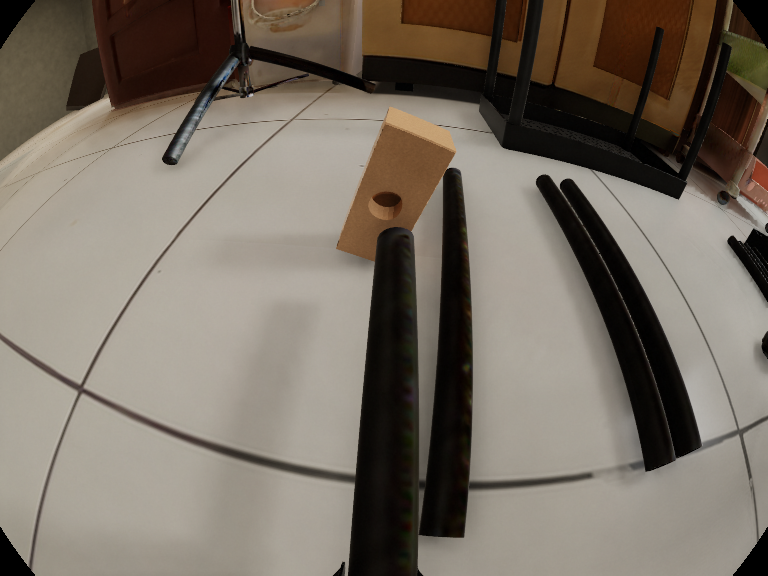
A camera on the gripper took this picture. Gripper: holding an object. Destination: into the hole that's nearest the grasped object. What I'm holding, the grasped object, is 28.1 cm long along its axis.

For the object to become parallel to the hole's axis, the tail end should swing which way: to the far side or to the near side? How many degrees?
Far side, 1.4 degrees

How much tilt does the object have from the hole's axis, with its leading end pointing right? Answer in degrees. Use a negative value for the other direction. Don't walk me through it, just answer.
-1.5

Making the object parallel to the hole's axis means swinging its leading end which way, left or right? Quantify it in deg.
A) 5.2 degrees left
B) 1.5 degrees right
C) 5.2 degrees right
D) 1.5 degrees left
B

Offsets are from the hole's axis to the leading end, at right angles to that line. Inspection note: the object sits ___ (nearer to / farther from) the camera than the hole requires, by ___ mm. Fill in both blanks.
Farther from, 2 mm
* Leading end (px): (395, 241)
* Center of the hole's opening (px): (385, 205)
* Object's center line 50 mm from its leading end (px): (393, 322)
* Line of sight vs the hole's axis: 32.0 degrees
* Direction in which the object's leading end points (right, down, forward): [0.05, -0.71, 0.70]
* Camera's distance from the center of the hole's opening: 17.3 cm
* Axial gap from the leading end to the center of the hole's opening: 0.028 m
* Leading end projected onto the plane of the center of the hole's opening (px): (398, 210)
